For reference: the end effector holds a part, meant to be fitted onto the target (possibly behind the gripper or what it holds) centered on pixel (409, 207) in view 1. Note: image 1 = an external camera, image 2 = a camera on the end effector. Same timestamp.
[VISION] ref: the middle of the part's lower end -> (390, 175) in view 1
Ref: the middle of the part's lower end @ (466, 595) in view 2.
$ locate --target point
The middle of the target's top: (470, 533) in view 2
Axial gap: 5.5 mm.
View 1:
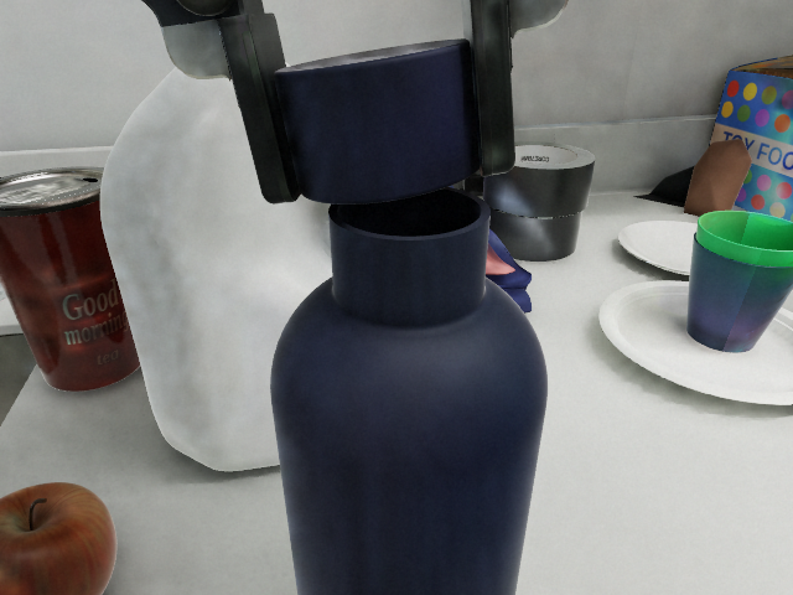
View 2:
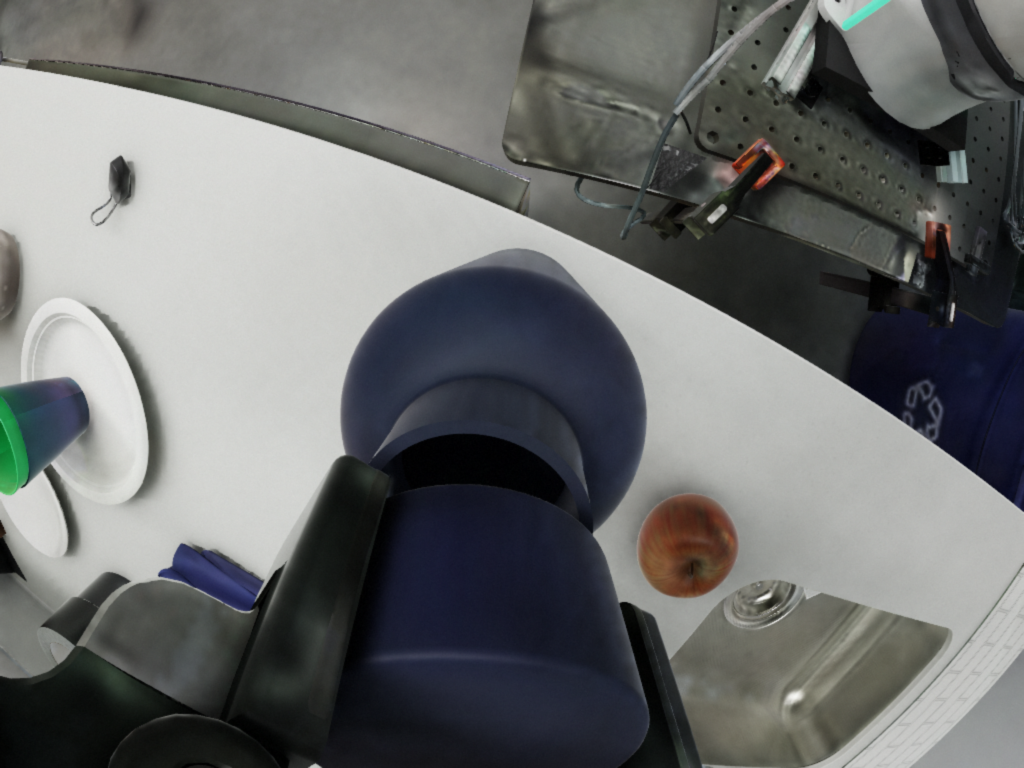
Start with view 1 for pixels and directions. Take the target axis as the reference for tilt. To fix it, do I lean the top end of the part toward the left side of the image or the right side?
Right side

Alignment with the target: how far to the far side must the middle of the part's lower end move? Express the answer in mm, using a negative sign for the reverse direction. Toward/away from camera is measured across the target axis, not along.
-6.5

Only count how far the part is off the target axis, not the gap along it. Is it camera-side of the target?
No.

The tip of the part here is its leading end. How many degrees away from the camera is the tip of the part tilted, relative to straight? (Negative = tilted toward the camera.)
-2.3°

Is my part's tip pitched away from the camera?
No.
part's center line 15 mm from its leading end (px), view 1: (380, 109)
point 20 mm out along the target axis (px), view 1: (410, 116)
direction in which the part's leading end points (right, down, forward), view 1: [0.15, 0.89, 0.44]
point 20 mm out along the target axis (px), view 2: (451, 626)
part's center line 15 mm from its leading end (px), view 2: (464, 678)
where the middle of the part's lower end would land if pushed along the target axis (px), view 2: (470, 573)
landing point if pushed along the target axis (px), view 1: (390, 198)

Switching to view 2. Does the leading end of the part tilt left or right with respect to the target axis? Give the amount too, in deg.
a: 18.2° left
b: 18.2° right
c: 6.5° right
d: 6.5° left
d

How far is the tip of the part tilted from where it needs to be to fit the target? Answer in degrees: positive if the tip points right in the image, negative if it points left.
-6.5°
